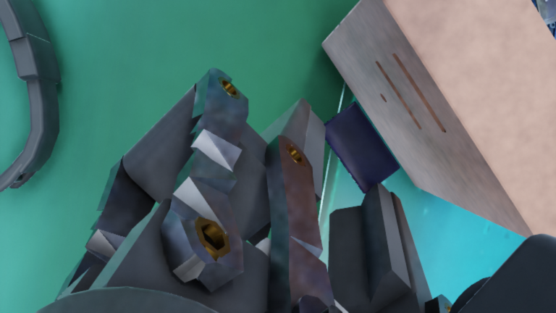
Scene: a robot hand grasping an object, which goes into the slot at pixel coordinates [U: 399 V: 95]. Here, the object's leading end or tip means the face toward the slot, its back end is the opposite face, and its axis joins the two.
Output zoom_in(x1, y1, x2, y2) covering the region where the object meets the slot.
zoom_in(280, 20, 480, 220)
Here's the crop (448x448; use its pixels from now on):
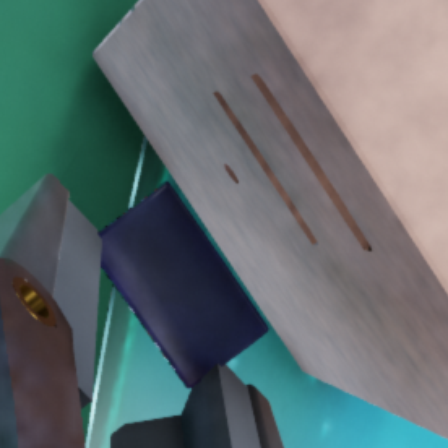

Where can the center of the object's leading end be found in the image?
(219, 256)

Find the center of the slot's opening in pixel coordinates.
(266, 169)

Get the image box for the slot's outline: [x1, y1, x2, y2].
[213, 91, 318, 245]

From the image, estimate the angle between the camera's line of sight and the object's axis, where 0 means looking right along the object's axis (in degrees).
80

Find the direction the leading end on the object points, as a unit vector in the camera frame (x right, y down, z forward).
[0.81, -0.59, -0.01]

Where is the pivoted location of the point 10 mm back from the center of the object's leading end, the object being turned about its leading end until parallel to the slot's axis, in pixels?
(164, 294)

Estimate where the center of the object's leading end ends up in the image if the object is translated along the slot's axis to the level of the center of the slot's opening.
(303, 198)

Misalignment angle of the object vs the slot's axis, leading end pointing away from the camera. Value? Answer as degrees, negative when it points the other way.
0

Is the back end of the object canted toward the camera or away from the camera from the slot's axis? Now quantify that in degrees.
0°

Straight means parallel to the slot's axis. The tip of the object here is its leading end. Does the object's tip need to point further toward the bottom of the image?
Yes

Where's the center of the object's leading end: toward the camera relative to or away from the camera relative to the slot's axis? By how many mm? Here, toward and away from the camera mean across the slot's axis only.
8.1 mm toward

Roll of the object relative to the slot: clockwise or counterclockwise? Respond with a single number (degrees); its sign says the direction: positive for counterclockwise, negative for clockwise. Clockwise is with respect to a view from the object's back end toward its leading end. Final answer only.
-5

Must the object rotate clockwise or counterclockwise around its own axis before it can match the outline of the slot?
counterclockwise
